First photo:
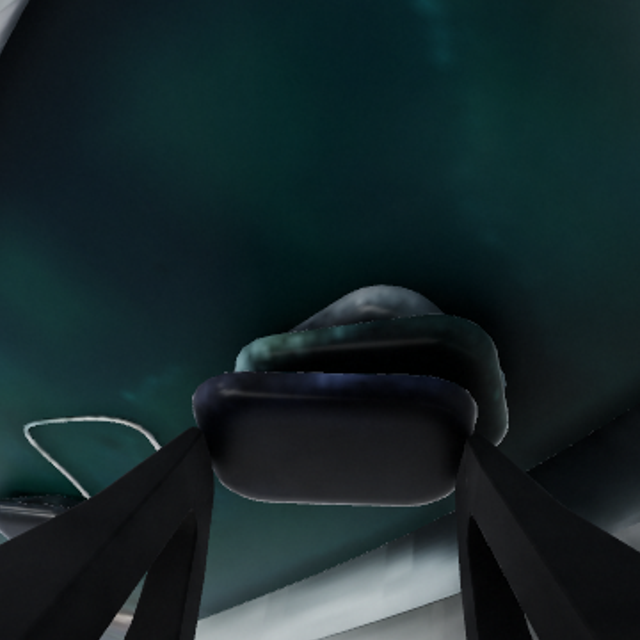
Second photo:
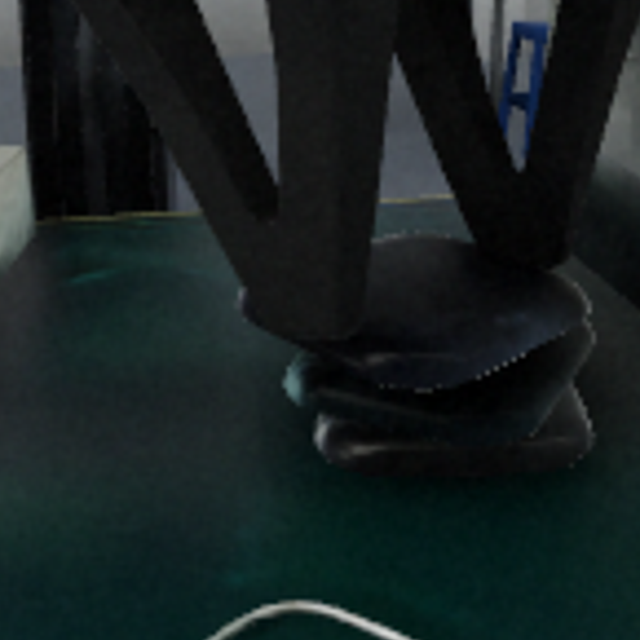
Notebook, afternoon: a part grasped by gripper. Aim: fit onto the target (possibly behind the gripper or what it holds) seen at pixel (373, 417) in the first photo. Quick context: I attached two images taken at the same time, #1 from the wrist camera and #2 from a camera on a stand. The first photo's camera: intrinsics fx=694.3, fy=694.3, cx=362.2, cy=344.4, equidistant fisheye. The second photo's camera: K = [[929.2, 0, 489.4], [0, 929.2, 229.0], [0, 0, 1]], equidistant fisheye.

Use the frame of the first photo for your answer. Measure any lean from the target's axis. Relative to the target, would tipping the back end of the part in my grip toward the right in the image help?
No
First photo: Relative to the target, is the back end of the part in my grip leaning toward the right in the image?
Yes
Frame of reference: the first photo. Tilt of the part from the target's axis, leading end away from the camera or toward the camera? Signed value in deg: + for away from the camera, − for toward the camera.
-3
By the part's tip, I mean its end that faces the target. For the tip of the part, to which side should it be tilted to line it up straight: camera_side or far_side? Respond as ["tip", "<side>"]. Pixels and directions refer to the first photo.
["tip", "far_side"]
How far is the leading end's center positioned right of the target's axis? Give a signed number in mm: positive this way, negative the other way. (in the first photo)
-6.2
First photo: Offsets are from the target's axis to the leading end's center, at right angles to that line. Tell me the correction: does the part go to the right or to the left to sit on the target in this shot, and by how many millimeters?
To the right, 6.2 millimeters
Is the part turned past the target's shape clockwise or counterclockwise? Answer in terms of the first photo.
clockwise
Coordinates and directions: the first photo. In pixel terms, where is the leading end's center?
(335, 441)
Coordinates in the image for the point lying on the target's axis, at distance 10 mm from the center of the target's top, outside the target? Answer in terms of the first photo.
(369, 464)
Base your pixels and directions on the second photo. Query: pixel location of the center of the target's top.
(448, 334)
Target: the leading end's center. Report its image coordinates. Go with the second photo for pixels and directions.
(419, 306)
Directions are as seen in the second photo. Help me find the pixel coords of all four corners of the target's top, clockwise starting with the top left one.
(272, 367), (404, 271), (597, 304), (511, 422)
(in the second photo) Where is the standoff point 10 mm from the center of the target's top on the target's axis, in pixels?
(450, 271)
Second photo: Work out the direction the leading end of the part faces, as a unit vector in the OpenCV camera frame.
[-0.11, 0.95, 0.30]
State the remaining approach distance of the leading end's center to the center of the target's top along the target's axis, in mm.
6.3 mm
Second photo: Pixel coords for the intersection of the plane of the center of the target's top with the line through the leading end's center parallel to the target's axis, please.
(419, 346)
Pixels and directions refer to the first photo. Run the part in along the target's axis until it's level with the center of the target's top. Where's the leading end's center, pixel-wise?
(339, 412)
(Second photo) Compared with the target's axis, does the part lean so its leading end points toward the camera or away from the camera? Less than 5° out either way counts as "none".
none
